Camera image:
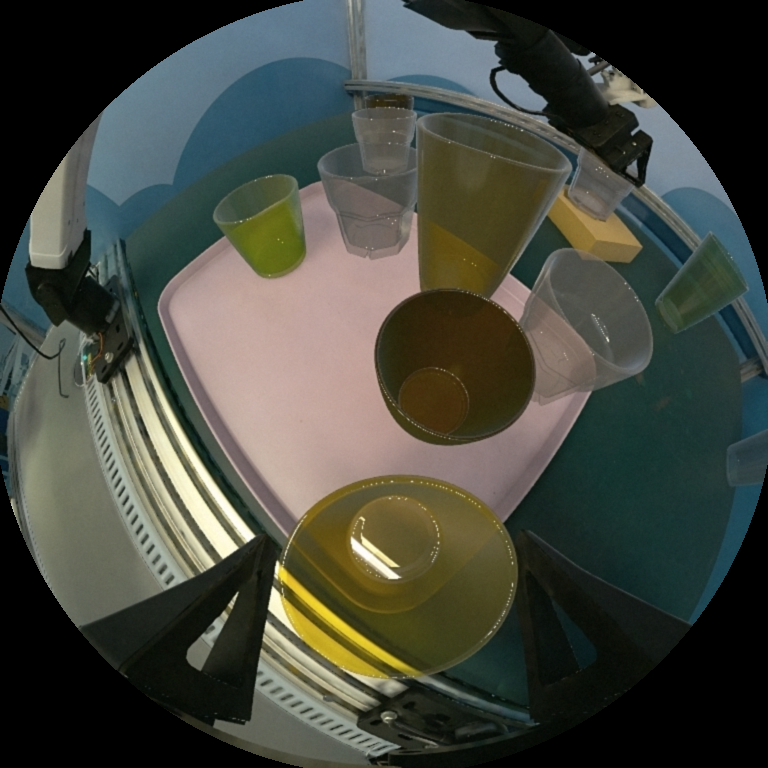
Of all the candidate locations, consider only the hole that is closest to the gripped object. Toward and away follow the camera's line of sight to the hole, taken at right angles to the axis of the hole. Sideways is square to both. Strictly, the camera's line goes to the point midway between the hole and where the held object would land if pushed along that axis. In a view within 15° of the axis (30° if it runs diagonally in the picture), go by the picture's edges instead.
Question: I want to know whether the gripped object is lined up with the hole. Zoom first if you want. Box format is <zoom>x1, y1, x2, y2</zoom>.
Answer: <zoom>540, 150, 640, 250</zoom>
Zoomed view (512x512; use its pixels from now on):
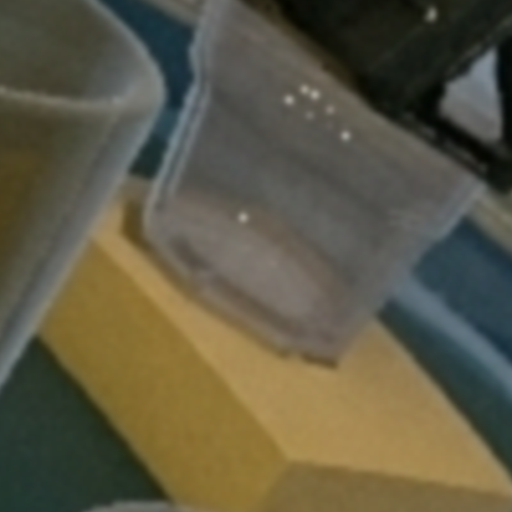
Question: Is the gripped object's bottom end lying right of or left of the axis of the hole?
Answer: Right
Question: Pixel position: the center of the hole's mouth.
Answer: [231, 280]
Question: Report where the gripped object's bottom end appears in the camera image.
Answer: [241, 281]
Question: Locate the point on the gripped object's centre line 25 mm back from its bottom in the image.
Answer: [280, 213]
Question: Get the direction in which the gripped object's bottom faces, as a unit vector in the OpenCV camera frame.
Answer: [0.00, 0.34, 0.94]
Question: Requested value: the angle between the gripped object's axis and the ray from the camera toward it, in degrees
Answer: 71°
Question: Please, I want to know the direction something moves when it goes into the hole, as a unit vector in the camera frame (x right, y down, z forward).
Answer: [0.01, 0.34, 0.94]
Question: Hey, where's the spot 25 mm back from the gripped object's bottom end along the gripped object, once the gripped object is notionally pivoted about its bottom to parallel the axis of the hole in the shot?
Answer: [280, 213]
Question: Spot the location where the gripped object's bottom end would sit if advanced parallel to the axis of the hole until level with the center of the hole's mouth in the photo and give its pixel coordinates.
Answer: [237, 288]
